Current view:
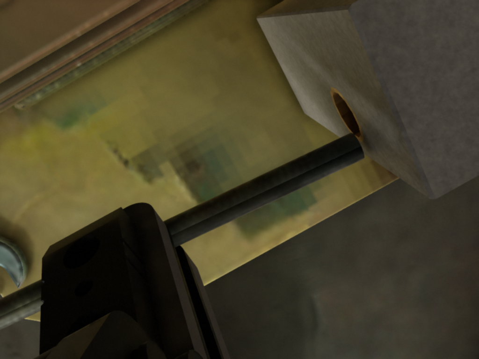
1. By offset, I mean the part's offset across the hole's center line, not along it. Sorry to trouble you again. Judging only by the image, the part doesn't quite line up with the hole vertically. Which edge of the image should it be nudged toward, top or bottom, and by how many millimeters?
Top, 6.4 mm
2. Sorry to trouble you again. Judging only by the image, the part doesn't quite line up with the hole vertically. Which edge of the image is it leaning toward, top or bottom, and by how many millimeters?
Bottom, 6.4 mm
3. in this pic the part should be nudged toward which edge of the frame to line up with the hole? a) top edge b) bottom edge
a
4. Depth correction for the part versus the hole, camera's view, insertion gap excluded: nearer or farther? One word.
farther
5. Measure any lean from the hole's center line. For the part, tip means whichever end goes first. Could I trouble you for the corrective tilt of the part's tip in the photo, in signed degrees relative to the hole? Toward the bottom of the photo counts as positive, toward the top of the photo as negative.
-4°
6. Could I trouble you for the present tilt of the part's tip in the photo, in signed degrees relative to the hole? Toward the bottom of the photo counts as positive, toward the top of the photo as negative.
+4°
